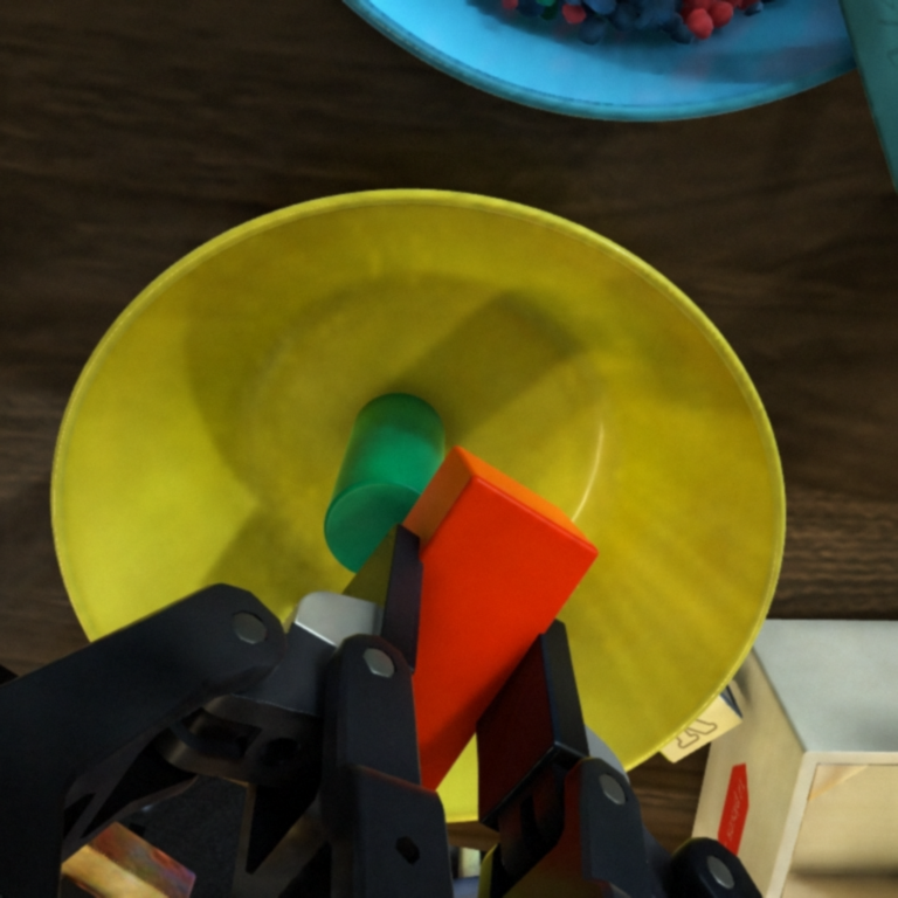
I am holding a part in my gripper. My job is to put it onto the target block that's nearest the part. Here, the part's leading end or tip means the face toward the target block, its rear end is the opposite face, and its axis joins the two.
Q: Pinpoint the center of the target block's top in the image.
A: [382, 533]

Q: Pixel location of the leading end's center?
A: [434, 587]

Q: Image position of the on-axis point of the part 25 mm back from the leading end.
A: [448, 637]

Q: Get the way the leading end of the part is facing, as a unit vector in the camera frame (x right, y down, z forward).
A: [-0.12, -0.21, 0.97]

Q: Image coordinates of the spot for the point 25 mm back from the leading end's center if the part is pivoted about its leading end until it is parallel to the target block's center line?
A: [430, 663]

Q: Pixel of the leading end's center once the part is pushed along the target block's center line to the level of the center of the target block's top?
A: [436, 545]

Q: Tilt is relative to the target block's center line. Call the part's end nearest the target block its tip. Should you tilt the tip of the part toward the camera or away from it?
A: toward

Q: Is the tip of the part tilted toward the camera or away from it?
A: away

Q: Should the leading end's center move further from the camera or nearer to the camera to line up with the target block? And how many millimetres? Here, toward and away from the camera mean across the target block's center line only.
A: nearer, 1.9 mm

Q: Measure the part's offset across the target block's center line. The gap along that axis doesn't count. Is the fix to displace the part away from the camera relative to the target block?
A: No
